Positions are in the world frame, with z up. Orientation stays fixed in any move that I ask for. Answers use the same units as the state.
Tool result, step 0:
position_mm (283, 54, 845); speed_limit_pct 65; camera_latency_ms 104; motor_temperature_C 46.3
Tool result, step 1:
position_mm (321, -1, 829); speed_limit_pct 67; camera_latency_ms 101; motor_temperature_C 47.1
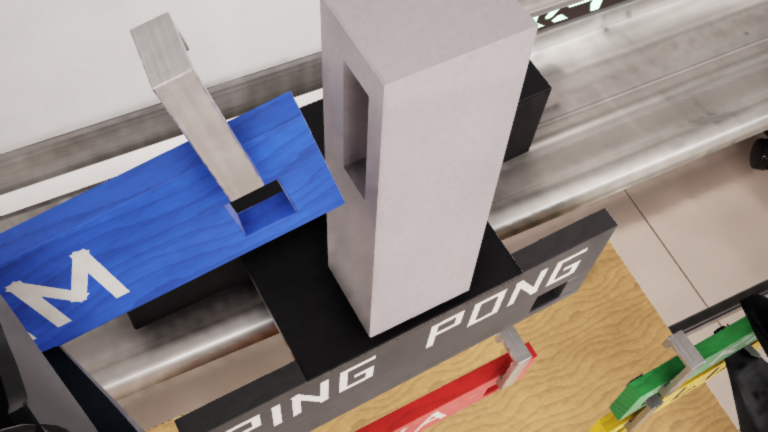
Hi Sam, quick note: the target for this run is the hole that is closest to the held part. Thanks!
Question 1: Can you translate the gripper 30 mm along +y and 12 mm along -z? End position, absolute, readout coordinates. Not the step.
(321, 29, 817)

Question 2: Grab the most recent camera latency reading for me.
101 ms
